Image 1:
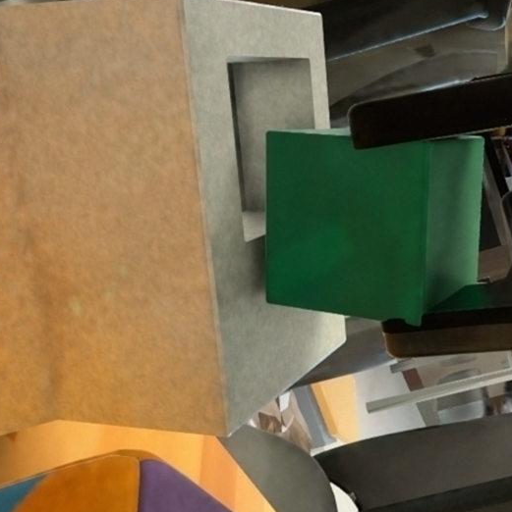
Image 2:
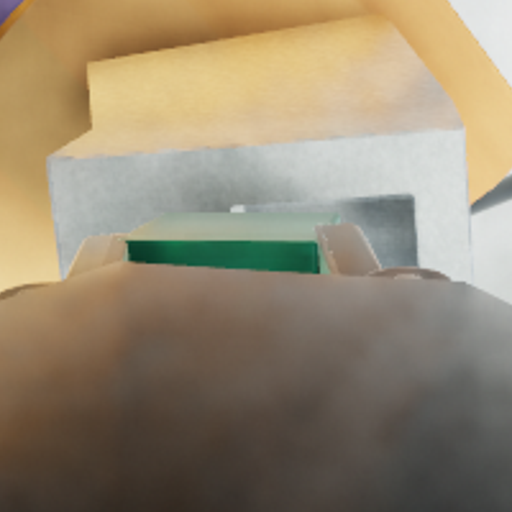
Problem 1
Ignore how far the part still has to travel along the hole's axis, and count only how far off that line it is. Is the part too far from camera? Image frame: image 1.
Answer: Yes

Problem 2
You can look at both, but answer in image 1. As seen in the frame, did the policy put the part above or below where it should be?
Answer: Below

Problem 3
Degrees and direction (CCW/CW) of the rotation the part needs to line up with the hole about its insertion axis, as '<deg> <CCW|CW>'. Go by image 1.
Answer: 3 CCW

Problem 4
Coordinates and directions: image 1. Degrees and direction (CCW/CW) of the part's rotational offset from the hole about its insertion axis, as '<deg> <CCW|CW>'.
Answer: 3 CW

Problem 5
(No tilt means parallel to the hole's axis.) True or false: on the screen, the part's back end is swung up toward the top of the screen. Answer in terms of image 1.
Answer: False

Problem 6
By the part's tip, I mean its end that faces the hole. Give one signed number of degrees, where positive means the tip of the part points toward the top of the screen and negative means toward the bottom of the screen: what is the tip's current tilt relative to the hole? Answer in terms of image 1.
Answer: 4

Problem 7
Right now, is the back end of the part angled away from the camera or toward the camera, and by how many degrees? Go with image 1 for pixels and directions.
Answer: Toward the camera, 3 degrees
